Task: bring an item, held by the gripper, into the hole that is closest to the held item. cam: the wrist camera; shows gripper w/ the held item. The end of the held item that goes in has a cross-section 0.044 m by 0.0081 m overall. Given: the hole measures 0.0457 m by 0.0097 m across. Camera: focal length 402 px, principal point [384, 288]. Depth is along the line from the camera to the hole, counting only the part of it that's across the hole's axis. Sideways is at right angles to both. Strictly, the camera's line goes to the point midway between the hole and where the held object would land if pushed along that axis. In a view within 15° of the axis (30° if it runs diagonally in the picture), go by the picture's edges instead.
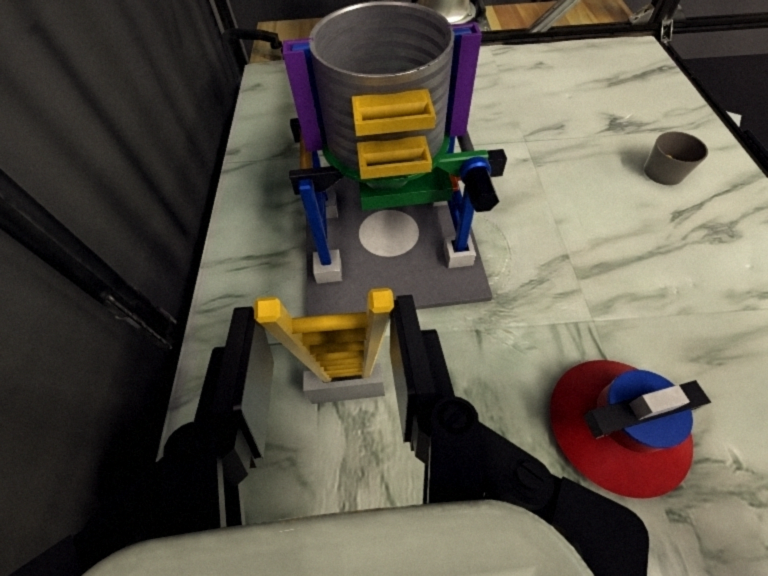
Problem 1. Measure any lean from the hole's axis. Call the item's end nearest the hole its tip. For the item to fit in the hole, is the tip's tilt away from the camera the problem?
Yes
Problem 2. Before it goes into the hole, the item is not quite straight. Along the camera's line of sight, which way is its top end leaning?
Toward the camera
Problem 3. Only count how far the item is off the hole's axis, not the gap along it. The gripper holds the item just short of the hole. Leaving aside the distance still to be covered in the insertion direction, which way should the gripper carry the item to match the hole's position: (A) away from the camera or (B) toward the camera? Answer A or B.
A
